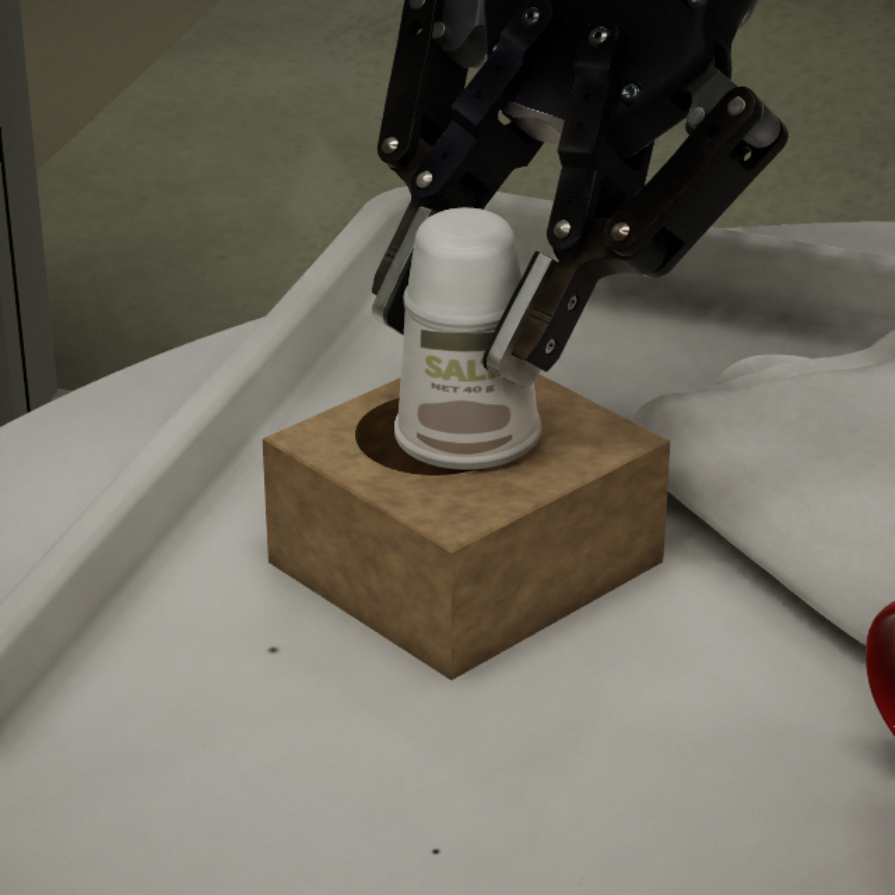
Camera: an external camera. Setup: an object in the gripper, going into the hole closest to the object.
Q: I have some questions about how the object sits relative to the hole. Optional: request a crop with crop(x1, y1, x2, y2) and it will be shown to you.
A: crop(230, 160, 660, 590)
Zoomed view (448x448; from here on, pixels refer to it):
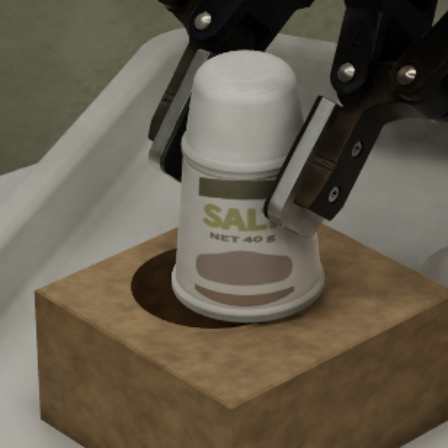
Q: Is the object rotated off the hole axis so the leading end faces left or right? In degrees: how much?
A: 1° right
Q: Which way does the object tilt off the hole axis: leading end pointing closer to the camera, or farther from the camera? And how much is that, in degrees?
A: 1° farther
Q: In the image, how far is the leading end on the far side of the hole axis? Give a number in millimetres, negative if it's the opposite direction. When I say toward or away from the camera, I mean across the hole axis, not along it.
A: -1
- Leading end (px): [248, 282]
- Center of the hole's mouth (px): [213, 284]
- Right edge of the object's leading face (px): [324, 281]
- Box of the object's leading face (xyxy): [172, 243, 324, 323]
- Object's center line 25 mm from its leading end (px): [246, 209]
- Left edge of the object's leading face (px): [171, 283]
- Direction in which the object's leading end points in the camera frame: [0.02, 0.85, 0.53]
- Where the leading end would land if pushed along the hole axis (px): [248, 286]
